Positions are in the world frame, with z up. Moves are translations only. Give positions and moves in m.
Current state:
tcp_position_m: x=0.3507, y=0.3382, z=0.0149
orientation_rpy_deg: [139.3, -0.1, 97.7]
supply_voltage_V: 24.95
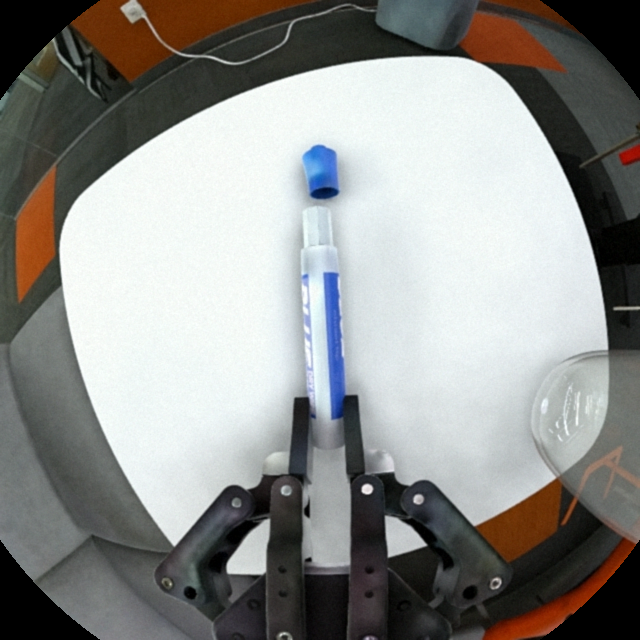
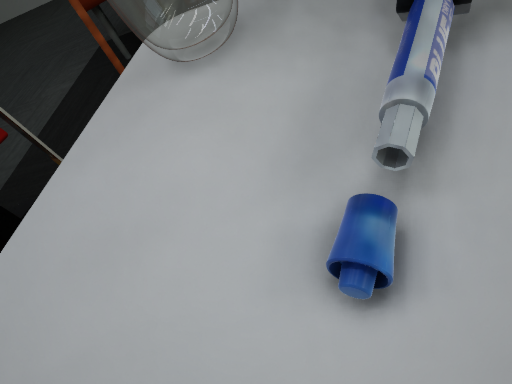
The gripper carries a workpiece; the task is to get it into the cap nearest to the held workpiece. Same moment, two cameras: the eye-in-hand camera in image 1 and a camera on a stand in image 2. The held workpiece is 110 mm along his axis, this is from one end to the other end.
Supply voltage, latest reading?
24.95 V
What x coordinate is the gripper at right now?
0.3507 m
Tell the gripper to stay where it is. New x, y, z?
x=0.3507, y=0.3382, z=0.0149
